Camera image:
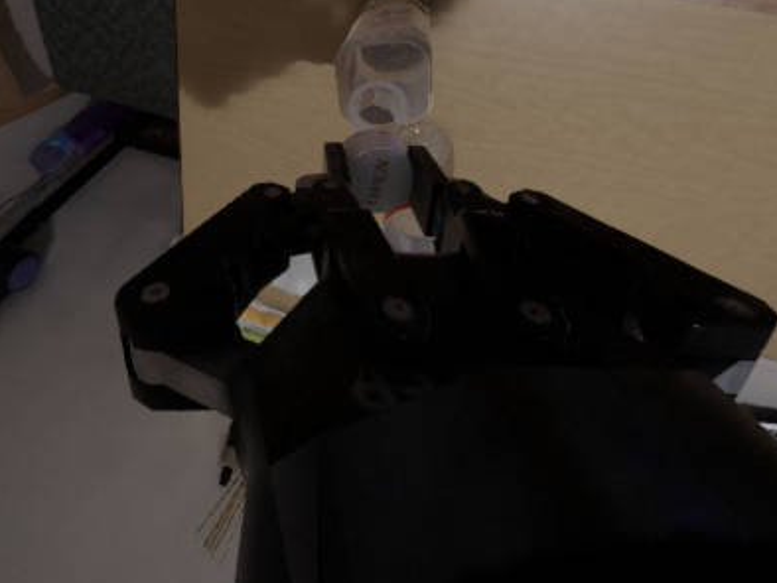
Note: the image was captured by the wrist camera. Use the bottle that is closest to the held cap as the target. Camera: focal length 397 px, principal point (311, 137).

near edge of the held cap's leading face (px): (375, 128)
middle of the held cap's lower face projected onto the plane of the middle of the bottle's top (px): (376, 130)
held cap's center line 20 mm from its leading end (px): (377, 181)
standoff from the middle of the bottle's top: 29.4 mm

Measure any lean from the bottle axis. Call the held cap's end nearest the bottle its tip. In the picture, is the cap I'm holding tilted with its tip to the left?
Yes

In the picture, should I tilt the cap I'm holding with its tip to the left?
No
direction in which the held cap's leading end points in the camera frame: [0.00, -0.35, 0.94]
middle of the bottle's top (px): (374, 125)

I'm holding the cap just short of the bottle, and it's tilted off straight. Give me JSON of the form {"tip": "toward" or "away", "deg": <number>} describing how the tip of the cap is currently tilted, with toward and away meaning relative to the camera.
{"tip": "away", "deg": 11}

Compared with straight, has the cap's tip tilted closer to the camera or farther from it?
Farther from the camera.

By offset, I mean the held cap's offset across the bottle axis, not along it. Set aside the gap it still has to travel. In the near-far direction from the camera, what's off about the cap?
It's too far from the camera.
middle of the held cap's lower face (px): (370, 161)
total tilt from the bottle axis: 17°
